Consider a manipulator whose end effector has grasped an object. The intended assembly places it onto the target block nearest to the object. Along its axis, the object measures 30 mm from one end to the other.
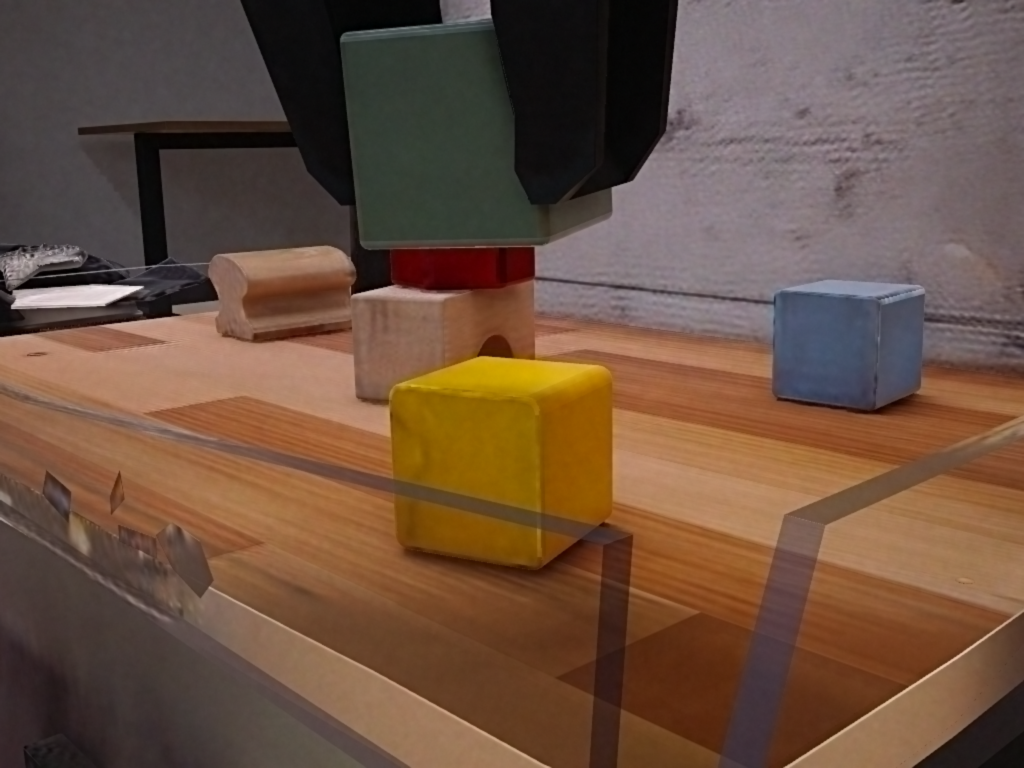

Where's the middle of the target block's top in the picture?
[503, 373]
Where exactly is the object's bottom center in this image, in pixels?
[491, 235]
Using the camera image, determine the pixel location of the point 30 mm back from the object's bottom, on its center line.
[478, 27]
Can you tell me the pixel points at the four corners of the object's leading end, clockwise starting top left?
[357, 251], [447, 223], [615, 221], [547, 251]
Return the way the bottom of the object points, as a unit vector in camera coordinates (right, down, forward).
[0.06, 0.96, 0.26]
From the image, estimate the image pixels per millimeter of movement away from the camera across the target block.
1.1
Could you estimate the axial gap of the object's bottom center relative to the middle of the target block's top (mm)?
25 mm
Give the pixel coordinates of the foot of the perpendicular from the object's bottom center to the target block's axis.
[499, 226]
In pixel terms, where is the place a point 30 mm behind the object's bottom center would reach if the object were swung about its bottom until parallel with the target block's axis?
[486, 28]
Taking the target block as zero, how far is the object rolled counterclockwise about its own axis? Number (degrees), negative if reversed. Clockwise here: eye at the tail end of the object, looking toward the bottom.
5
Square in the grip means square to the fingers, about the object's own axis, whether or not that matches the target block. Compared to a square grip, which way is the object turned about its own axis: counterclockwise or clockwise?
counterclockwise
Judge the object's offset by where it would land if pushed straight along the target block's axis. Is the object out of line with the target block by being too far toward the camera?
Yes
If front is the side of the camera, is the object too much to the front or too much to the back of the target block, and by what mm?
Too much to the front, 21 mm.
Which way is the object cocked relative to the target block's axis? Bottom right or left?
right
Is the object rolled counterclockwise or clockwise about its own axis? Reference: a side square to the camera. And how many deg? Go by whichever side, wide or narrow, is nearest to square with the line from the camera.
clockwise, 24°
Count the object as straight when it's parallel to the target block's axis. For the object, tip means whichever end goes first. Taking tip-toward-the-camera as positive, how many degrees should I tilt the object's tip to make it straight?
3 degrees
